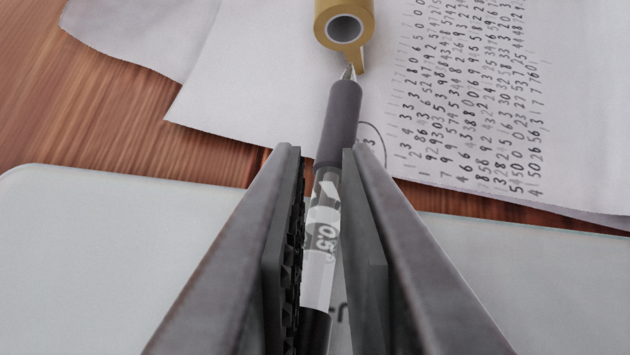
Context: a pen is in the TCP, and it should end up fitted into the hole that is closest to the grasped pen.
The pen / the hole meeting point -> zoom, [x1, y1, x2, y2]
[240, 0, 450, 210]
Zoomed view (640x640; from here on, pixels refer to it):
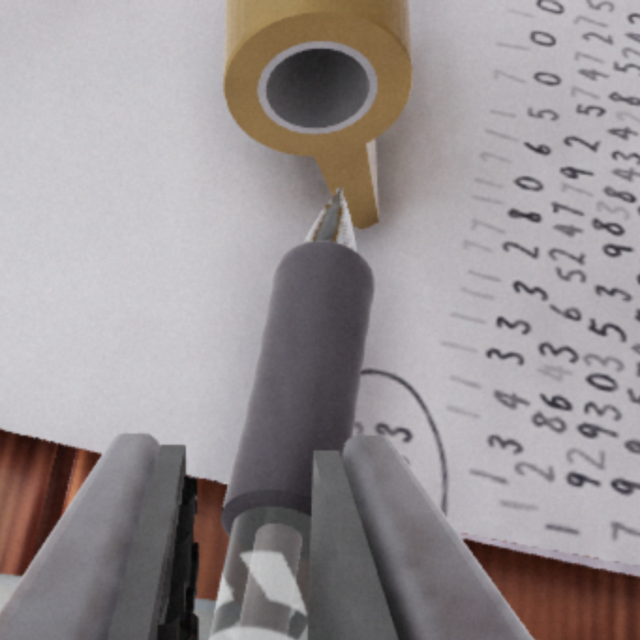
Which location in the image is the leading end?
(340, 189)
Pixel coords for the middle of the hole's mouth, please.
(317, 90)
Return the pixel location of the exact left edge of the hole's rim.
(265, 93)
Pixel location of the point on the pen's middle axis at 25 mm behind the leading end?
(315, 329)
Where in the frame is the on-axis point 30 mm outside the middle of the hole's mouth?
(320, 293)
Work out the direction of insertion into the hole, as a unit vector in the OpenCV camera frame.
[0.02, -0.93, 0.38]
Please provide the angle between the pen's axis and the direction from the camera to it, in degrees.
38 deg
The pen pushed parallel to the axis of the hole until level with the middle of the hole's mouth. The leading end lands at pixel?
(338, 129)
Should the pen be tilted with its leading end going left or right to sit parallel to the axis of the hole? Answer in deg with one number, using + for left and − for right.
7
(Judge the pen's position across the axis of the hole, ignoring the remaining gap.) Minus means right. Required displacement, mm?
3 mm
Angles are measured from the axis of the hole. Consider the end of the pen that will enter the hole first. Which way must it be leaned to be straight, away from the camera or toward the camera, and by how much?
Toward the camera, 12°
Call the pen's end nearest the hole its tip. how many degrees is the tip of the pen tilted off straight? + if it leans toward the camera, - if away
-12°
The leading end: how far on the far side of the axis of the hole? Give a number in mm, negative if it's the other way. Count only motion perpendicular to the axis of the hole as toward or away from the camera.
7
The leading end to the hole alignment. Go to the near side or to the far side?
Near side
